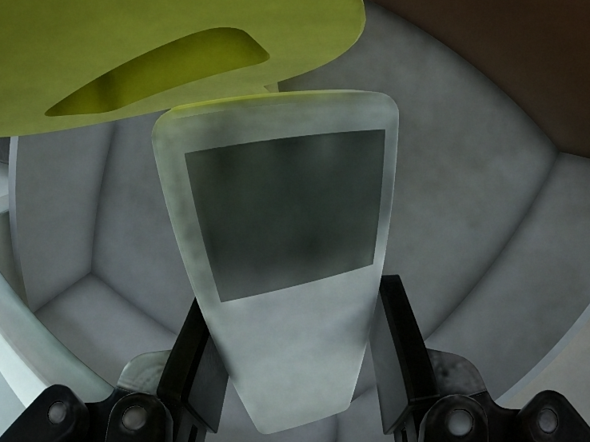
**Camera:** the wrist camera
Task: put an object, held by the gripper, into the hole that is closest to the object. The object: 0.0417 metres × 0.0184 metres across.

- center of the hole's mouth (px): [144, 81]
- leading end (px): [276, 93]
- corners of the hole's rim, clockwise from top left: [36, 118], [233, 20], [275, 60], [109, 113]
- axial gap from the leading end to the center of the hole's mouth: 8.3 mm
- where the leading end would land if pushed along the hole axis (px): [269, 49]
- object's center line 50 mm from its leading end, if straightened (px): [311, 333]
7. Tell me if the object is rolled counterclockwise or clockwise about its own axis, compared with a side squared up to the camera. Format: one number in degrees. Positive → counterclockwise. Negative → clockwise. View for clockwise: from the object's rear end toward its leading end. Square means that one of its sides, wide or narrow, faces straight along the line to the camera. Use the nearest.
-14
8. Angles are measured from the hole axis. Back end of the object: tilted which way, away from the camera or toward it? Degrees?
Away from the camera, 12°
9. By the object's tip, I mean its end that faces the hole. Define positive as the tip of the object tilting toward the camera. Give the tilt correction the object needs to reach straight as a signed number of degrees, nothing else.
-12
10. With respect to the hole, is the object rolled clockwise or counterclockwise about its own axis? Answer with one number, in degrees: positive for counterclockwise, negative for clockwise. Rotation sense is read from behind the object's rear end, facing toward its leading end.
-26
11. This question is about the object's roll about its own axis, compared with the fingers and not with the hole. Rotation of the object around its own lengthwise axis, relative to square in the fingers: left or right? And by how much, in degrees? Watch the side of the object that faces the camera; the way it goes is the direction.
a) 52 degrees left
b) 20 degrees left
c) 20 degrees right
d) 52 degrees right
c
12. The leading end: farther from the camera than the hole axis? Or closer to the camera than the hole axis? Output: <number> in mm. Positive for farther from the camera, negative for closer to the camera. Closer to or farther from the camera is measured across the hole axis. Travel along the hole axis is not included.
-7.3
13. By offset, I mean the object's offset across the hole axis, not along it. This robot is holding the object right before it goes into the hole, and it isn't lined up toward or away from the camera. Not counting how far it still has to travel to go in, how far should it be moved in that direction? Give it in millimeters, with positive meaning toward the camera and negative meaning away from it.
-7.3 mm
